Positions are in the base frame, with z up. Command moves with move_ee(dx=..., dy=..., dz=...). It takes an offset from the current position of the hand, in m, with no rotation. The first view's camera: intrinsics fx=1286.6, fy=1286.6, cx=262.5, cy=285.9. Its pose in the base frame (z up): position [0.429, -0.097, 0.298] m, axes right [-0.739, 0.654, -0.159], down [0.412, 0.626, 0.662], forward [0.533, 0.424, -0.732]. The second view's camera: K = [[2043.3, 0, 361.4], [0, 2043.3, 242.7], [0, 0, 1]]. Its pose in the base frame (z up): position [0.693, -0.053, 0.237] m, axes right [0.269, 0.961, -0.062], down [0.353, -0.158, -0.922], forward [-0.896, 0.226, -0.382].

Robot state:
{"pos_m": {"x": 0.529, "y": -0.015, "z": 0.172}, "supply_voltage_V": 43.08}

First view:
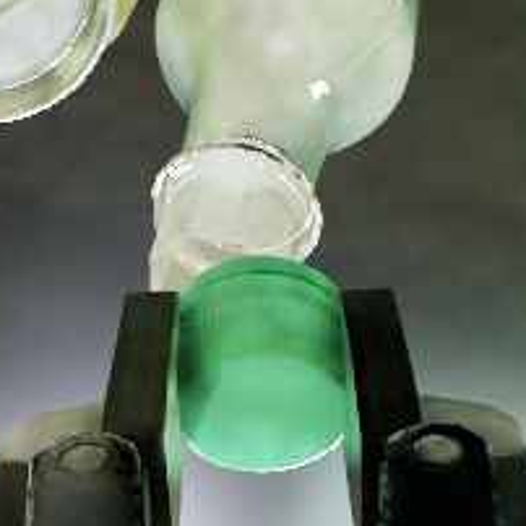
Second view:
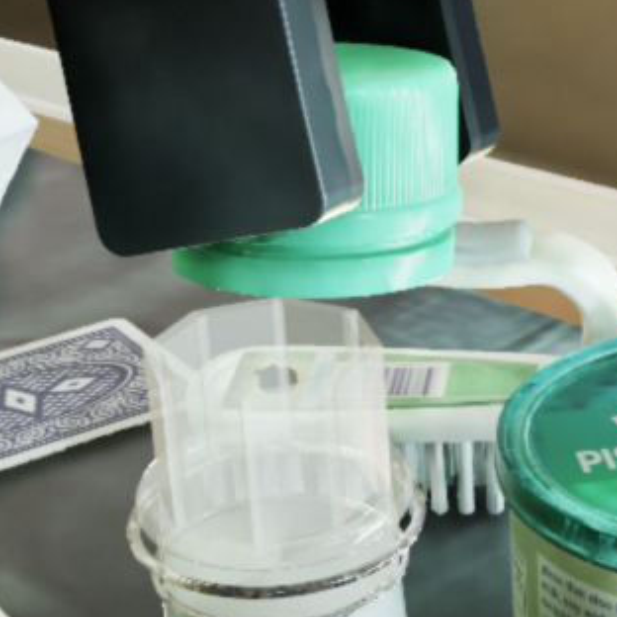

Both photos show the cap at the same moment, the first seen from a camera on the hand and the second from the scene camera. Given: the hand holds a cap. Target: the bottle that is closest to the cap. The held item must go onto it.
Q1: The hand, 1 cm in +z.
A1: move_ee(dx=0.000, dy=0.000, dz=0.010)
